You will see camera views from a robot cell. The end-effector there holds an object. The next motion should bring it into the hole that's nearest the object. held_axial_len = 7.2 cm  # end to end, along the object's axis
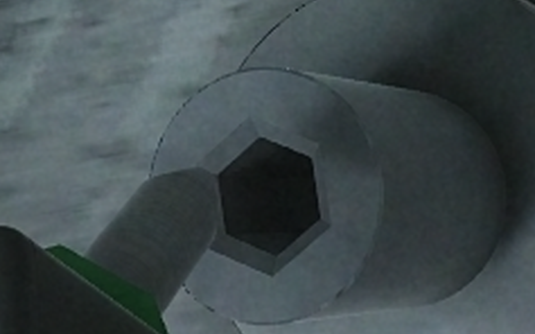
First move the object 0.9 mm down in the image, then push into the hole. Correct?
Not yet. Swing the object's back end 22° up in the image and 10° away from the camera, pivoting on its leading end. Then make that move, and slide it straight in.
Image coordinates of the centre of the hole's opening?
(261,196)
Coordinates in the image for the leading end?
(198,183)
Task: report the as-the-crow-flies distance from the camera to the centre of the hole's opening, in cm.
16.2 cm
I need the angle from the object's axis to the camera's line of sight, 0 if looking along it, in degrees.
27°
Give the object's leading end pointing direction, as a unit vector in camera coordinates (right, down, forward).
[0.27, -0.37, 0.89]
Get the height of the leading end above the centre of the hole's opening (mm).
12.4 mm
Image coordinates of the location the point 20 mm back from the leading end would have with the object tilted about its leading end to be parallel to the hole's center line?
(69,179)
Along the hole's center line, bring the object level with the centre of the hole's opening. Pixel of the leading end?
(264,186)
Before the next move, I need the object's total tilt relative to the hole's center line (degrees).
24°
